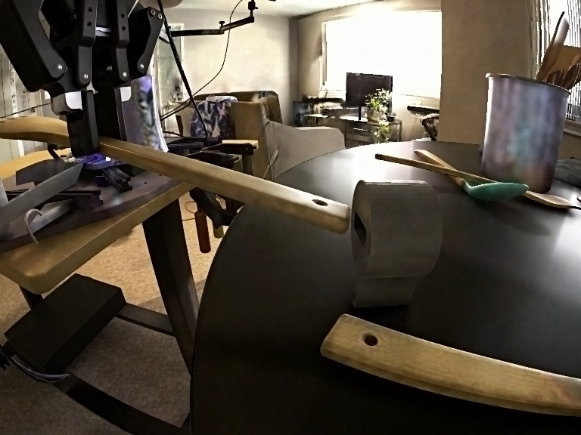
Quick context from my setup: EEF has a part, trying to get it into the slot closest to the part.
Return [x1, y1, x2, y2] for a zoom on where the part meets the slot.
[180, 100, 450, 370]
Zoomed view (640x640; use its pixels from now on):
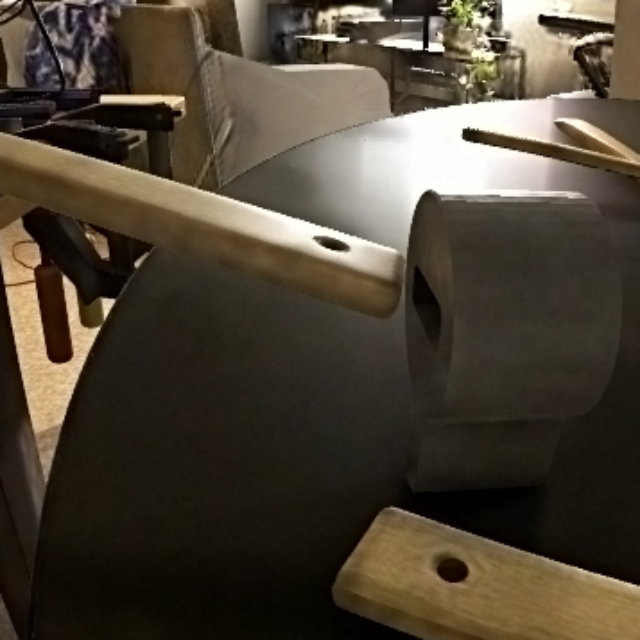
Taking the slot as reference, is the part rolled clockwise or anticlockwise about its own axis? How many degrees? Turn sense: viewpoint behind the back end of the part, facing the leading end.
clockwise, 0.5°
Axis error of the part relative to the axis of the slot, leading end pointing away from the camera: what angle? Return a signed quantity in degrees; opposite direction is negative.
-4.8
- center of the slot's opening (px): [425, 306]
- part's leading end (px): [401, 286]
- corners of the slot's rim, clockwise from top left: [414, 259], [442, 310], [437, 359], [411, 301]
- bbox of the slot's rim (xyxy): [411, 259, 442, 359]
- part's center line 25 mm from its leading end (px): [284, 250]
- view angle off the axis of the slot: 77.9°
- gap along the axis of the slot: 5 mm
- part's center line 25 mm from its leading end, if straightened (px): [278, 287]
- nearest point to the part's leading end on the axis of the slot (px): [401, 306]
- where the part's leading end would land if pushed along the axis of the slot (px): [424, 286]
